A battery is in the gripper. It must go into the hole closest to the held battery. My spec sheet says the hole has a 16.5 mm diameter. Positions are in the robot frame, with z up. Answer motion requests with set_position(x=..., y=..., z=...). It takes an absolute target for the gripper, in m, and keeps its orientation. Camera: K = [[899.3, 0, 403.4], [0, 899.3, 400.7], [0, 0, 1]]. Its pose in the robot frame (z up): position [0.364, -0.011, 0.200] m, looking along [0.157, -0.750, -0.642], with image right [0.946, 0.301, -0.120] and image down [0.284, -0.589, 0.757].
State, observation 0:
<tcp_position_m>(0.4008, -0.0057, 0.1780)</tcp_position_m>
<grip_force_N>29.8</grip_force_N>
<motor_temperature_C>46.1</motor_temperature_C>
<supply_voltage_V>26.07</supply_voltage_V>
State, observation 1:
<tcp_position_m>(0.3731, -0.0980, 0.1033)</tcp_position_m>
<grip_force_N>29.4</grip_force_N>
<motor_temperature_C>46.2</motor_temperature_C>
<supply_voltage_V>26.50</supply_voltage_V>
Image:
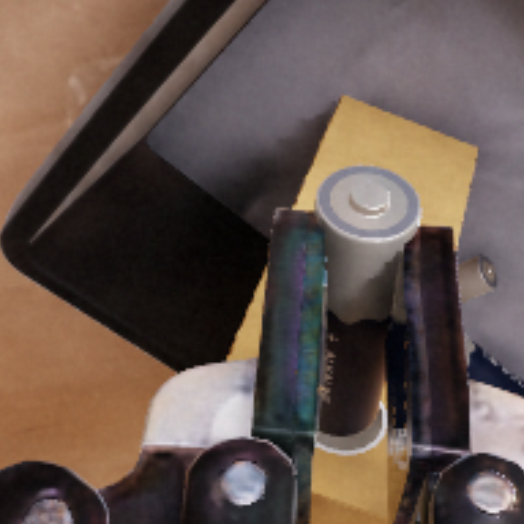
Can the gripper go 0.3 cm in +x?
set_position(x=0.3761, y=-0.0980, z=0.1033)
